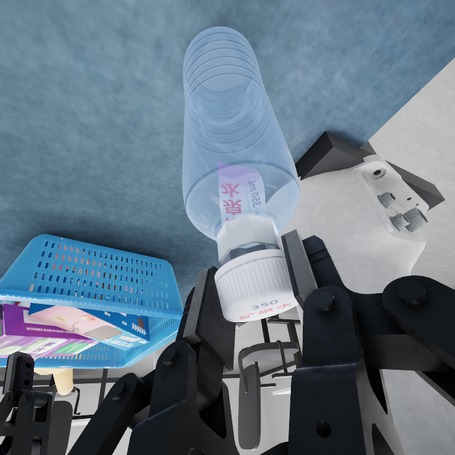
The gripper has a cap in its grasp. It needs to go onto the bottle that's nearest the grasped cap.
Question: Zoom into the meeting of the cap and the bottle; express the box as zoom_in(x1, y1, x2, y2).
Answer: zoom_in(200, 220, 320, 340)
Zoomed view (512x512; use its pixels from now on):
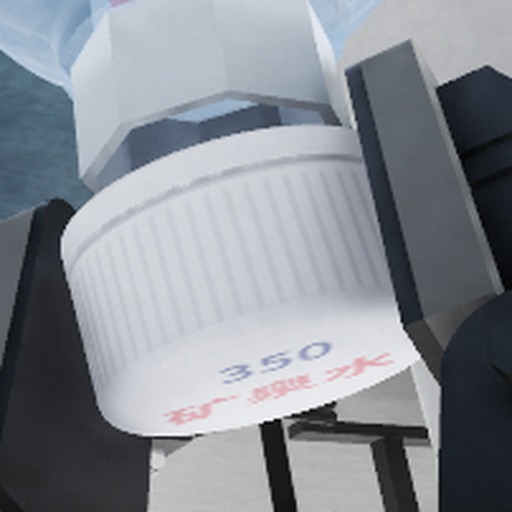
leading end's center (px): (227, 209)
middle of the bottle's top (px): (220, 166)
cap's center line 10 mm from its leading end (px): (257, 306)
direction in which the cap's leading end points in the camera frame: [-0.23, -0.82, 0.52]
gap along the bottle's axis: 5 mm
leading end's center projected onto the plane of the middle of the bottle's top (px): (219, 165)
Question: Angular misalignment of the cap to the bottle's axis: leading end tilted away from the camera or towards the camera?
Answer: towards
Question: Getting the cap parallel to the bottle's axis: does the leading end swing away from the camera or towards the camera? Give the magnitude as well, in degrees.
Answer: 5° away
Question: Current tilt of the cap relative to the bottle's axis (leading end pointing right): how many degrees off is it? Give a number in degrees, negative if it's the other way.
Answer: -7
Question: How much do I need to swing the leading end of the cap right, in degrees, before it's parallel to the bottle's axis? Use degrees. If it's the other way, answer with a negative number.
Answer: 7
